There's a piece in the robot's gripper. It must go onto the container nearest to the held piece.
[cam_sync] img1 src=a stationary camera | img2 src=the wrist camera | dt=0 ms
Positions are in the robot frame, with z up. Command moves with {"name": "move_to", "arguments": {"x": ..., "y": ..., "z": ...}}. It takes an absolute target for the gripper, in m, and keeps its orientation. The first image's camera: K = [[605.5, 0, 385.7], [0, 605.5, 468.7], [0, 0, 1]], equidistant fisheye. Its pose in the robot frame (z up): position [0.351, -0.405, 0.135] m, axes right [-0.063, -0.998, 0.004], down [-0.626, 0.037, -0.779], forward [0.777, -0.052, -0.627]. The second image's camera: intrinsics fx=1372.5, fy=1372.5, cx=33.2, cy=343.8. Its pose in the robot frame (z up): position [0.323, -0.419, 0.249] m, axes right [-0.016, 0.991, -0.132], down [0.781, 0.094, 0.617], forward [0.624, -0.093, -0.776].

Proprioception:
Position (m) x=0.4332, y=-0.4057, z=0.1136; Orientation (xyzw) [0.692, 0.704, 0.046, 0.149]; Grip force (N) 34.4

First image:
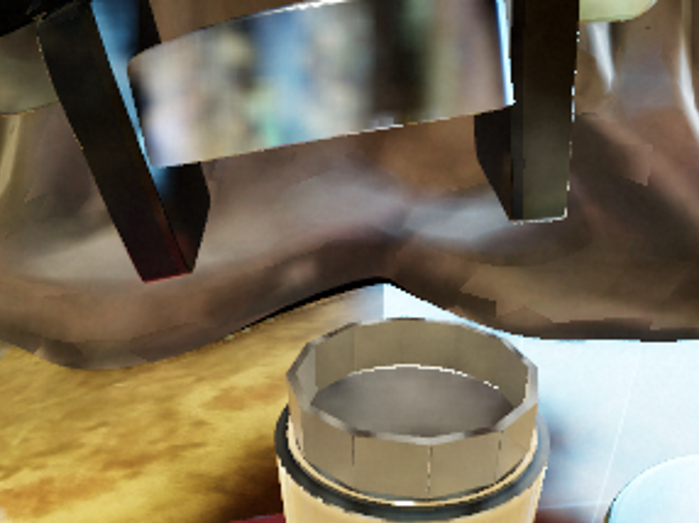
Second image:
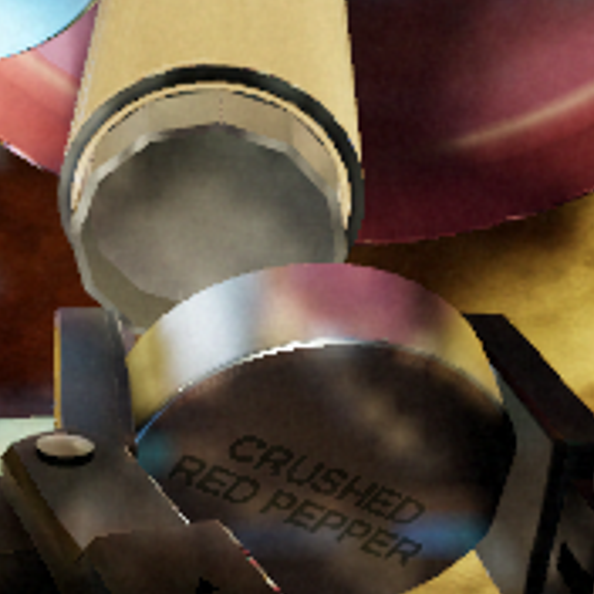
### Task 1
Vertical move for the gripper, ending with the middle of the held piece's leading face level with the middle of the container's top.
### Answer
{"name": "move_to", "arguments": {"x": 0.4332, "y": -0.4057, "z": 0.0775}}

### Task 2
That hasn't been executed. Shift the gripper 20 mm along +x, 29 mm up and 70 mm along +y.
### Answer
{"name": "move_to", "arguments": {"x": 0.4532, "y": -0.3357, "z": 0.1426}}
